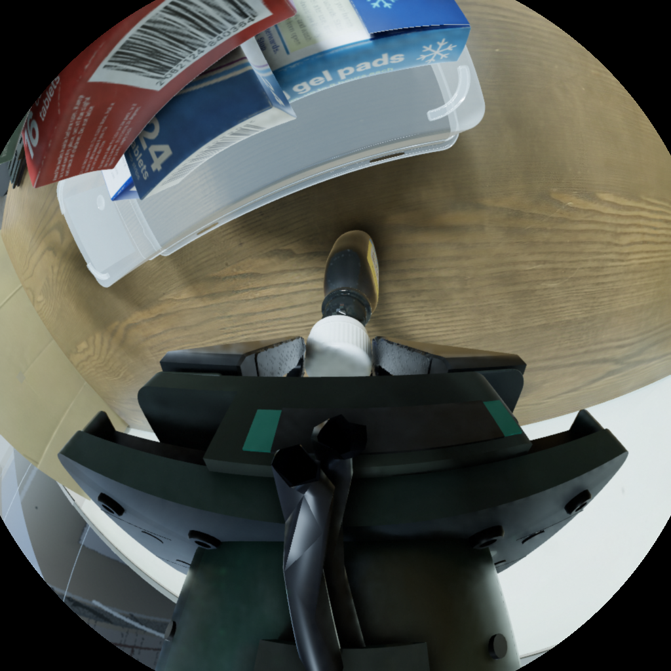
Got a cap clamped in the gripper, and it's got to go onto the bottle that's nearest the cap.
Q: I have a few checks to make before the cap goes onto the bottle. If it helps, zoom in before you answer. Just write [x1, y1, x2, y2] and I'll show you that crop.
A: [280, 280, 390, 390]
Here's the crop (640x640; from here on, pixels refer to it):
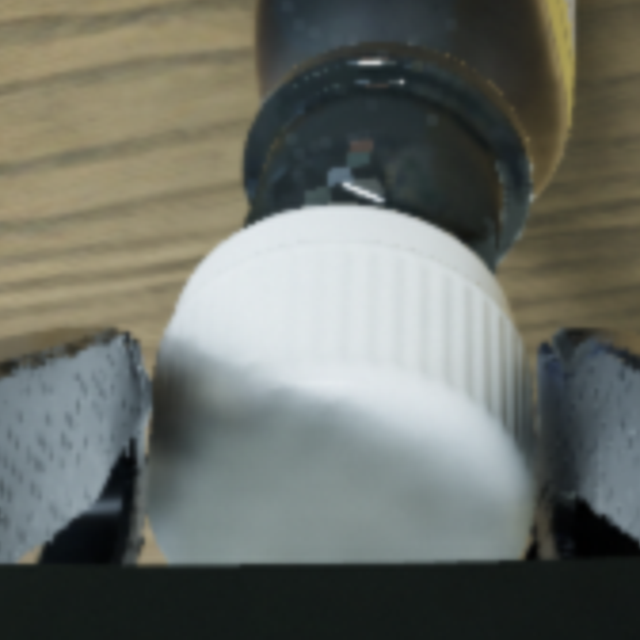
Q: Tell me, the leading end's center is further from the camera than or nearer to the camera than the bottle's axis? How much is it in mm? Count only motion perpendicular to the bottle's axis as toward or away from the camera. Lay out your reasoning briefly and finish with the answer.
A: Leading end at (343,343), bottle at (364,273)
Gap along the axis ≈ 13.4 mm
Pushed straight on, it lands at (365,251)
Its miss has a component of 21.0 px nearer to the camera
Scale that way ≈ 8.72 px/mm
Offset = 21.0 / 8.72 = 2.4 mm
So: nearer, 2.4 mm
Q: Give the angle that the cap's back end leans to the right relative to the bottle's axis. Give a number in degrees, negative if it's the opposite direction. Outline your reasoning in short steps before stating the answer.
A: Leading end at (343,343)
20 mm back along its center line: (339,513)
If it were straight, that would be at (304,511)
The difference has a component of 34.6 px to the right
At about 13.41 px/mm, that's 34.6 / 13.41 = 2.6 mm
Its back end leans asin(2.6 / 20) = 7° that way, so its leading end points to the left
So: 7
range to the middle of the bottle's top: 14.1 cm
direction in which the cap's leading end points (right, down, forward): [0.03, -0.62, 0.78]
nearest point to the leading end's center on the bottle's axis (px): (343,366)
